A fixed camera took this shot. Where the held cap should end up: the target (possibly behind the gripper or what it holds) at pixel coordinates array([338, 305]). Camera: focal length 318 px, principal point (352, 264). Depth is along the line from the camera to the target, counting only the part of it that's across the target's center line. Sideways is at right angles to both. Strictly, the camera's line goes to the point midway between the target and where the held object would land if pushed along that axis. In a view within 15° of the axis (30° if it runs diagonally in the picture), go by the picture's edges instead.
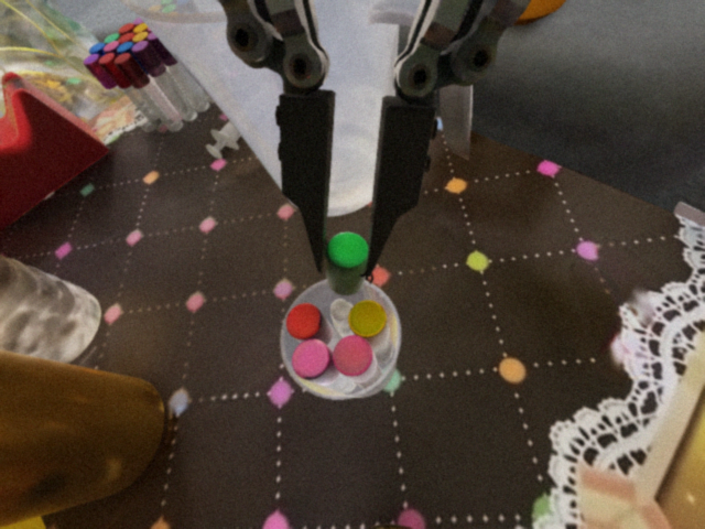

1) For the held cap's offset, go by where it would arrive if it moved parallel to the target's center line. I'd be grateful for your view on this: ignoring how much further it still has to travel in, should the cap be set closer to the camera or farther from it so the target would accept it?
closer
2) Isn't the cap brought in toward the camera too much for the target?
No
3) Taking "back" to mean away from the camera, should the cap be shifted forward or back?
forward
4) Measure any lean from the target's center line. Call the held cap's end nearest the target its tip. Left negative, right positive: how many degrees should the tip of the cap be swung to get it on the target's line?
12°
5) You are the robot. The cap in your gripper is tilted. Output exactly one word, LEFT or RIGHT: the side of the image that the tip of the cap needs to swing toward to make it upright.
RIGHT
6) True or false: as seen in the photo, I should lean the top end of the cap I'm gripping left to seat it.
True
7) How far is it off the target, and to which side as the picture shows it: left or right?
8.7 mm to the right
